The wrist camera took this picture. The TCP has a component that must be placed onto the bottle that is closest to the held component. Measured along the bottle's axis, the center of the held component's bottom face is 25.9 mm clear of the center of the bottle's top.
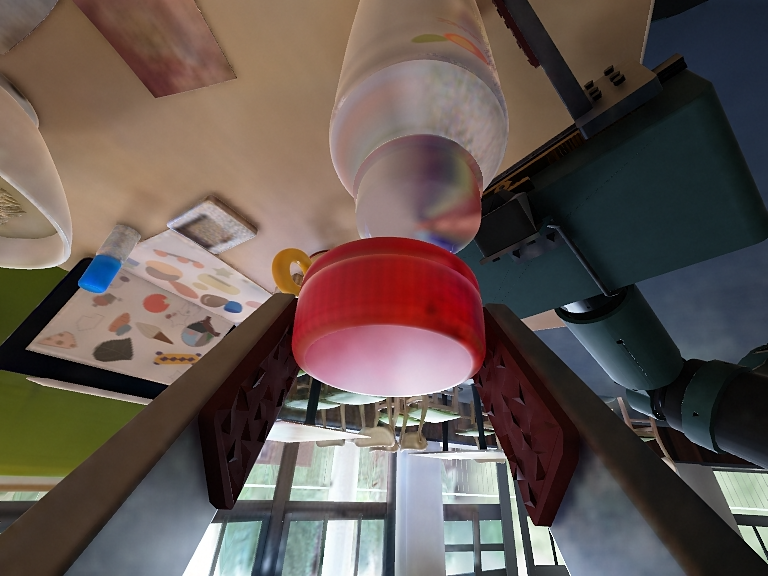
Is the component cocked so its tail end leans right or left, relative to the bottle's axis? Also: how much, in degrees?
Right, 1 degree

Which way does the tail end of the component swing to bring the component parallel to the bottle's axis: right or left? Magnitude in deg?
Left, 1 degree

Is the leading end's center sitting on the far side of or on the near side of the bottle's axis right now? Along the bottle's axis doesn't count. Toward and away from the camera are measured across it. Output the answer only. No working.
Near side

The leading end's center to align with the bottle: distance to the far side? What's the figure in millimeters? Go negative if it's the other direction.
2.3

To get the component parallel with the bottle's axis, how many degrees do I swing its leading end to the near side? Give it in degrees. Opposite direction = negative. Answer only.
6

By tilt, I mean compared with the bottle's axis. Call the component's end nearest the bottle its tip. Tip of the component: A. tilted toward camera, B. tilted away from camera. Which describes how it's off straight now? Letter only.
B

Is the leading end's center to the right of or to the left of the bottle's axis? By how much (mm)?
Left, 6.9 mm

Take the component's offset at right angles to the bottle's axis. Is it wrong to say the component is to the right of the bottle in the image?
Yes
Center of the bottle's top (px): (417, 226)
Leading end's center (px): (389, 299)
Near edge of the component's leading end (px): (386, 234)
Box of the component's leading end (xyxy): [302, 235, 478, 340]
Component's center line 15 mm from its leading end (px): (387, 357)
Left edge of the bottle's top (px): (355, 226)
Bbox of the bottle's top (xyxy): [355, 173, 481, 263]
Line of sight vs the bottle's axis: 46 degrees
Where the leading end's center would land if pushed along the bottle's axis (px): (393, 220)
